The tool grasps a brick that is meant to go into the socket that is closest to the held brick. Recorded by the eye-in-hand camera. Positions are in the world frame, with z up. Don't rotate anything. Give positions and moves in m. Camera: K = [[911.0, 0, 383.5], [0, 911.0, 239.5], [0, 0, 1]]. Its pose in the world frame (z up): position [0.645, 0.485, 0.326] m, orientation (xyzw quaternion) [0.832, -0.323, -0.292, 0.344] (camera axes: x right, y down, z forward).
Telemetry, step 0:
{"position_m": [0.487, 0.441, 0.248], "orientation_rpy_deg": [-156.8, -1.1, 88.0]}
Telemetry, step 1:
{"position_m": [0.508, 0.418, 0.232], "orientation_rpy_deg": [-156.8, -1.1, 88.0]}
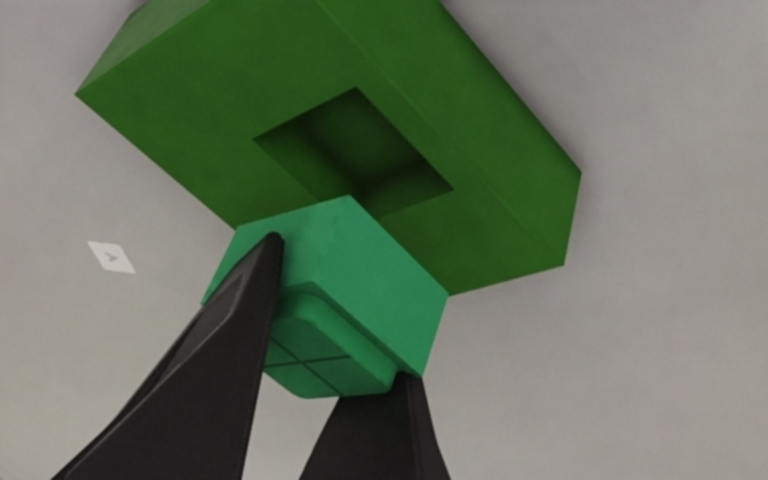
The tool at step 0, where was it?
[0.487, 0.441, 0.248]
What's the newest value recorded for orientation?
[-156.8, -1.1, 88.0]
